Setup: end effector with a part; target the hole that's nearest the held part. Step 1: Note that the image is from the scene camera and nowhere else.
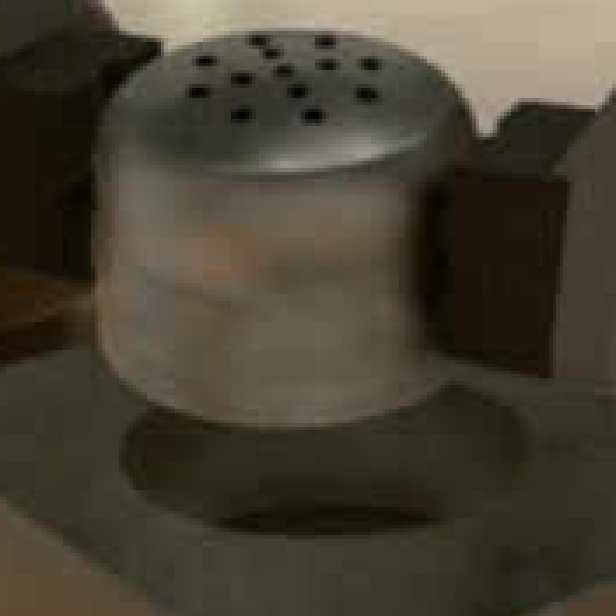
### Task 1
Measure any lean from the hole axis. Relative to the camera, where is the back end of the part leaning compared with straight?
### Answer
Toward the camera

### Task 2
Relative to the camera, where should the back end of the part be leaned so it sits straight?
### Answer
Away from the camera

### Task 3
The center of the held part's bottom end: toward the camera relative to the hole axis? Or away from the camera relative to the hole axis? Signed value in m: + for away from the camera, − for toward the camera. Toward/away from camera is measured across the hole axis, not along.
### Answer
0.012

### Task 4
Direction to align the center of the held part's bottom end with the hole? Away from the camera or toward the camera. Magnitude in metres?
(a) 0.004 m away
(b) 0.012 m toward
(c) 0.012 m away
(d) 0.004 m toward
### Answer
b

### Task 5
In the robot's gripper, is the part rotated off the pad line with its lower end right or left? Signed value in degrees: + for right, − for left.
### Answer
0
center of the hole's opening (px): [325, 444]
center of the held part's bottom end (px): [291, 319]
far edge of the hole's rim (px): [322, 366]
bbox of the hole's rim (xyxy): [119, 366, 533, 537]
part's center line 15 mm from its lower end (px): [286, 158]
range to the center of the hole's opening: 17.0 cm
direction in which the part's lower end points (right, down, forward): [0.02, 0.78, 0.63]
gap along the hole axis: 0.006 m
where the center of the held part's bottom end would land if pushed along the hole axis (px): [293, 386]
